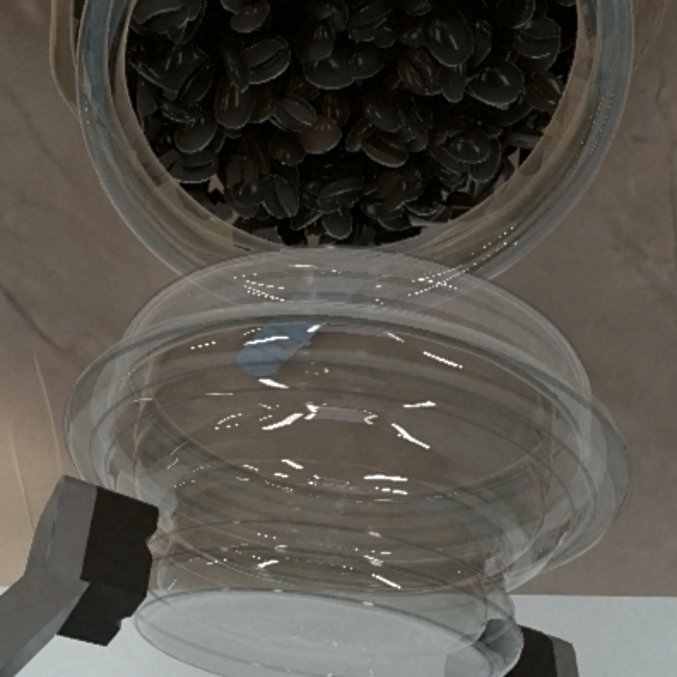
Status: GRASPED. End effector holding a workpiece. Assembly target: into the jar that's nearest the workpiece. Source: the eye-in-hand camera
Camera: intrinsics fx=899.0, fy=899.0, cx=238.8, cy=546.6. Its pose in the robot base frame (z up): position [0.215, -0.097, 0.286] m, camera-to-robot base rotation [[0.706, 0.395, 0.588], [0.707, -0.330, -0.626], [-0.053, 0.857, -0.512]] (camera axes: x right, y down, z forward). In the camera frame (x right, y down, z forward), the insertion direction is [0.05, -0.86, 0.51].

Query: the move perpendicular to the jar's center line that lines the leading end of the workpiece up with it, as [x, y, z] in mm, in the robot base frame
[-18.4, 15.2, 0.0]
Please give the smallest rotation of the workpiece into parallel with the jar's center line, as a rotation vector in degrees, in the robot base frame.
[-10, -2, 0]
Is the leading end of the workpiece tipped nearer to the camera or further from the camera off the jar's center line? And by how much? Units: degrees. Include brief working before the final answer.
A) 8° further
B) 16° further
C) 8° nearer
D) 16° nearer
If it were straight, the workpiece would be seen about 50° from end-on
It's seen about 58° from end-on
Its tail end leans 58 - 50 = 8° further from the camera, so its leading end points nearer to the camera
So: C
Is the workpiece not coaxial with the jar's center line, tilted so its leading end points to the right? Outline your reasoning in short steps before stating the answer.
Leading end at (346, 398)
30 mm back along its center line: (325, 554)
If it were straight, that would be at (347, 543)
The difference has a component of 22.5 px to the left
At about 6.18 px/mm, that's 22.5 / 6.18 = 3.6 mm
Its tail end leans asin(3.6 / 30) = 7° that way, so its leading end points to the right
So: yes
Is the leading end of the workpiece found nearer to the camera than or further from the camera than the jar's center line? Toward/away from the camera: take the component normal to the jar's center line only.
further
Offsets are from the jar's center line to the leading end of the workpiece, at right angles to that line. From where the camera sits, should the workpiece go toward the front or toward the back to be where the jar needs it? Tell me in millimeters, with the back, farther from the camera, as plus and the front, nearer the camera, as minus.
-23.9 mm
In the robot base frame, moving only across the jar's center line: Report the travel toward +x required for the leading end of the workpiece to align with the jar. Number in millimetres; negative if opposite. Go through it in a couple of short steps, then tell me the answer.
Move to the right ≈ 0.3 mm, along [0.63, 0.78, 0.00]
Move further from the camera ≈ -23.9 mm, along [0.78, -0.63, 0.00]
x: 0.3 × 0.63 + -23.9 × 0.78 = -18.5 mm
So: -18.5
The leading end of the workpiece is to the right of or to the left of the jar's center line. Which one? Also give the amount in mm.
left, 0.3 mm
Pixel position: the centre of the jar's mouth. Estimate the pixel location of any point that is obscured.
(345, 133)
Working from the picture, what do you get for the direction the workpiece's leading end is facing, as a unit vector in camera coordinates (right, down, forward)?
[0.16, -0.92, 0.37]
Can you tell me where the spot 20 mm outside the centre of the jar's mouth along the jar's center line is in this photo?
(346, 208)
